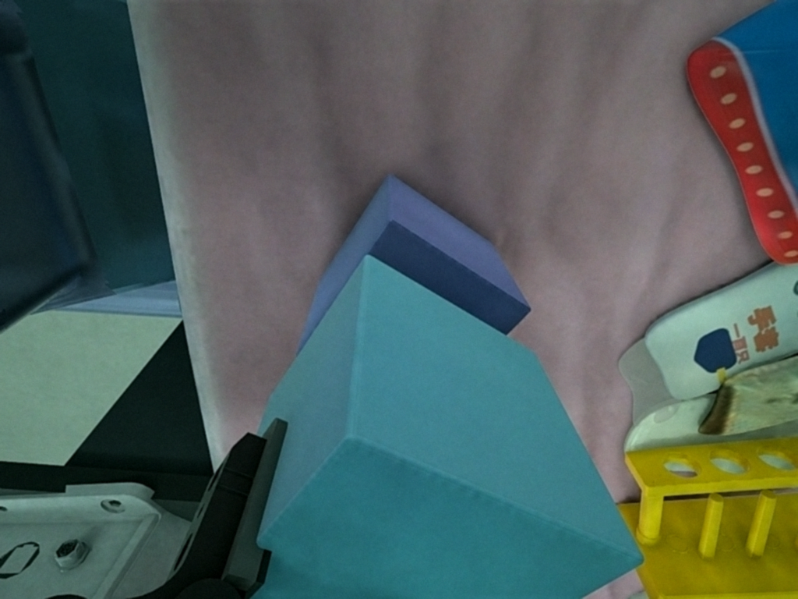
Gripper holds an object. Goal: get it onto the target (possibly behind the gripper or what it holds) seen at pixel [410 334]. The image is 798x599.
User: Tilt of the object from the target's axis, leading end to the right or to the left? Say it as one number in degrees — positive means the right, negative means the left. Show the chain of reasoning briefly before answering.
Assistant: Leading end at (399, 374)
50 mm back along its center line: (405, 505)
If it were straight, that would be at (404, 505)
The difference has a component of 0.8 px to the right
At about 3.89 px/mm, that's 0.8 / 3.89 = 0.2 mm
Its back end leans asin(0.2 / 50) = 0° that way
So: 0
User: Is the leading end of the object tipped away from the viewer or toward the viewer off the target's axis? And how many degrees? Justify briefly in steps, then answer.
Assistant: If it were straight, the object would be seen about 41° from end-on
It's seen about 41° from end-on
Its back end leans 41 - 41 = 0°
So: 0°
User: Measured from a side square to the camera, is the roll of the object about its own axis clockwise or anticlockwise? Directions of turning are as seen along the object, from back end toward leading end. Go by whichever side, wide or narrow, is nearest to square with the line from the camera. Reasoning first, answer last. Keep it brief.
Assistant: Across its leading end, its midline runs from (312, 332) to (473, 411)
Square to the camera, that would run from (302, 379) to (494, 370)
So it's rolled about 36° clockwise
So: Clockwise
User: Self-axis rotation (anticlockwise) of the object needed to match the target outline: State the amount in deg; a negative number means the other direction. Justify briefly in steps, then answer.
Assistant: Across its leading end, its midline runs from (312, 332) to (473, 411)
Matched to the target, that would run from (313, 331) to (473, 412)
So it's rolled about 0°
So: 0
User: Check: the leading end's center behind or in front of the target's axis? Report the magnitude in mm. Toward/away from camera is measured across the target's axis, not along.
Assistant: 4.9 mm behind
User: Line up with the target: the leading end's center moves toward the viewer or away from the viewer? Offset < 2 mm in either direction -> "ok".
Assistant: Toward
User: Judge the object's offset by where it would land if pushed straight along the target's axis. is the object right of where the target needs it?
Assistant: no
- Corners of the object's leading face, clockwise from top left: (366, 251), (535, 351), (421, 461), (268, 397)
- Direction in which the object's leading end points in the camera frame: [-0.03, -0.50, 0.86]
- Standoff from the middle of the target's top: 17.9 mm
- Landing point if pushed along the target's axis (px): (397, 345)
